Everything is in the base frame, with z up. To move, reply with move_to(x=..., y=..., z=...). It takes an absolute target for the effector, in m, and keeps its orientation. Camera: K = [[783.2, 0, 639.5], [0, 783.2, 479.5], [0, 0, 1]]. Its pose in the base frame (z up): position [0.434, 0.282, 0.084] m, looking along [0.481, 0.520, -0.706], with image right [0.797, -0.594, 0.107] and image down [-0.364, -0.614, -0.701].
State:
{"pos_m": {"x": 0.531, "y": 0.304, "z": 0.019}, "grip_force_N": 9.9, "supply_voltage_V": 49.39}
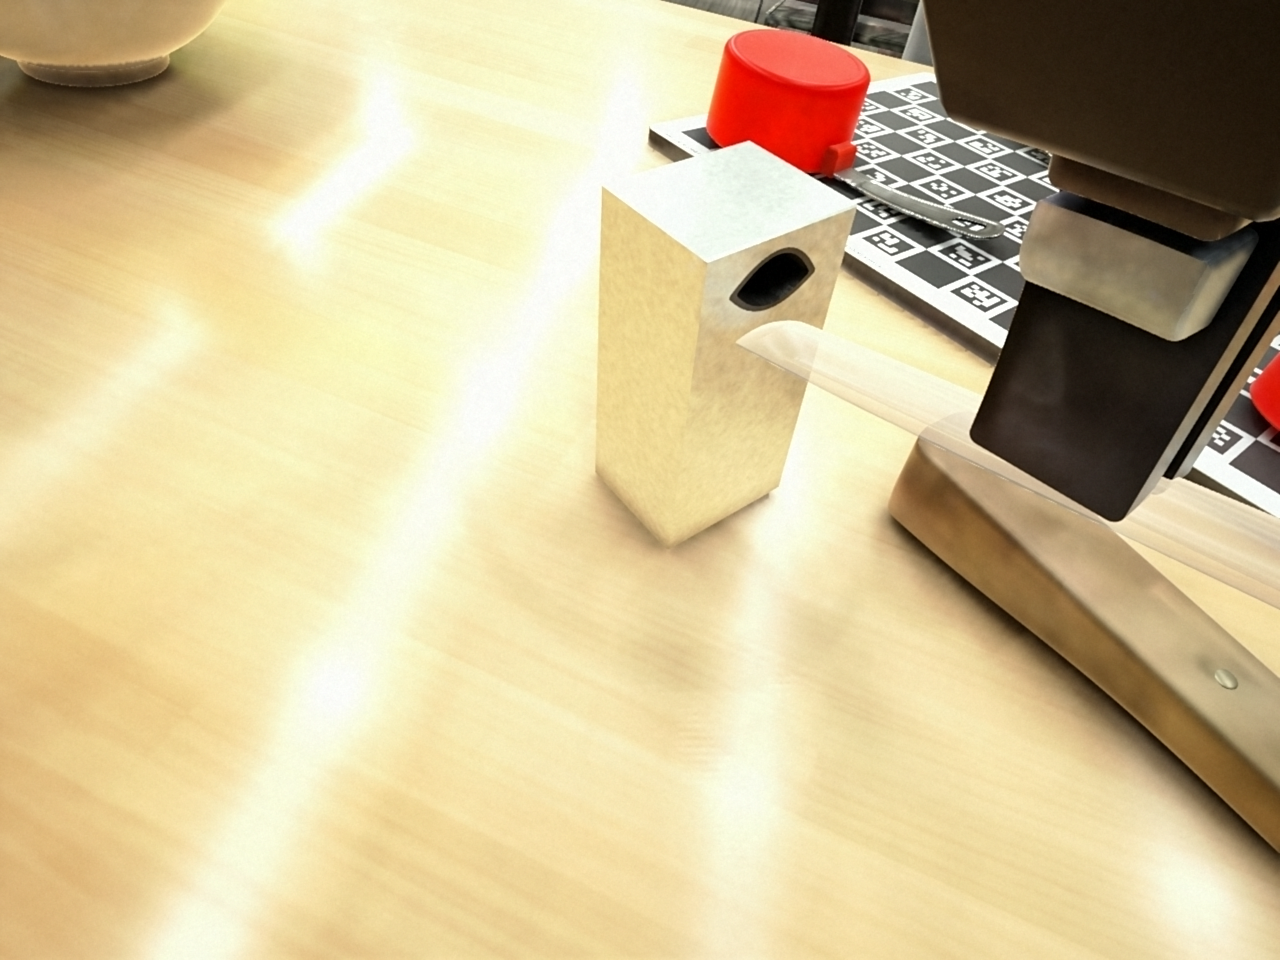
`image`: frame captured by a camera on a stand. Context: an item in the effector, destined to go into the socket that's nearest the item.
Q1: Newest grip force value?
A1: 9.9 N
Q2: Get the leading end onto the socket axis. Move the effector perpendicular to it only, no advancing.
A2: move_to(x=0.535, y=0.304, z=0.027)
